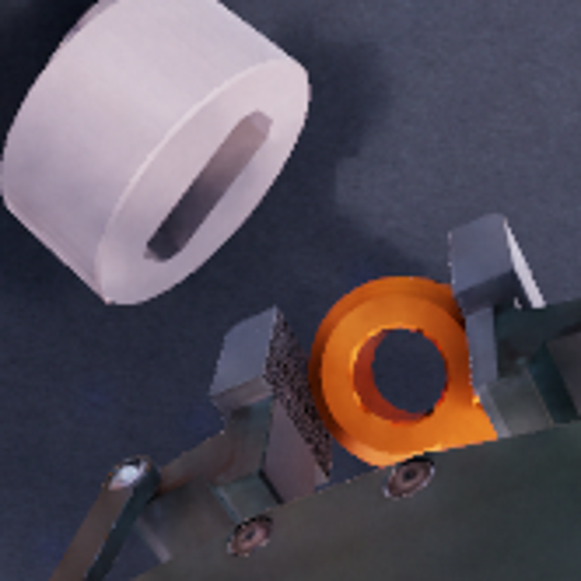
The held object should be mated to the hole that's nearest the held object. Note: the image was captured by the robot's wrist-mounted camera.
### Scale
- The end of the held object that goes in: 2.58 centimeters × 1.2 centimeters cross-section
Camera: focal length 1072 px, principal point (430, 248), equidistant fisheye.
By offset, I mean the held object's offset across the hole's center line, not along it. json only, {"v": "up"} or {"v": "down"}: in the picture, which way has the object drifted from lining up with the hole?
{"v": "down"}
